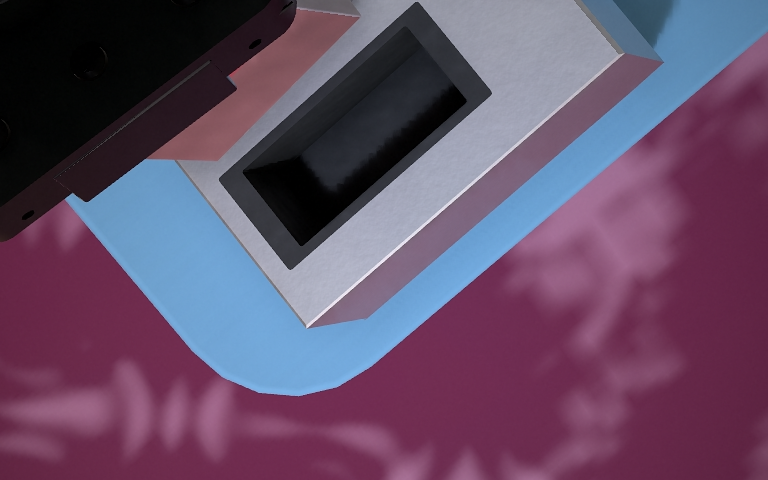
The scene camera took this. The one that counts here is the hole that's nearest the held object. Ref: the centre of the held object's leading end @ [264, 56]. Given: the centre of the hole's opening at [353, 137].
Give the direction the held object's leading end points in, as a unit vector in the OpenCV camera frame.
[0.48, -0.01, 0.88]
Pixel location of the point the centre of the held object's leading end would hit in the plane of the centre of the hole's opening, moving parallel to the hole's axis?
[294, 60]
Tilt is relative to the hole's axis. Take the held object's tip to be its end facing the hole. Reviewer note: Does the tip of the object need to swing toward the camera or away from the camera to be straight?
The tip needs to swing 12° away from the camera.
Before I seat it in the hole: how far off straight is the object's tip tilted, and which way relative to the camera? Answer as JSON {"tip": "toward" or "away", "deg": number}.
{"tip": "toward", "deg": 12}
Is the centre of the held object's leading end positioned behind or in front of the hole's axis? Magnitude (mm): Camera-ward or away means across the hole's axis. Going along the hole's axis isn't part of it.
15.0 mm behind
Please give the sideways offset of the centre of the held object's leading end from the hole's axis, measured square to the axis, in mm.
21.5
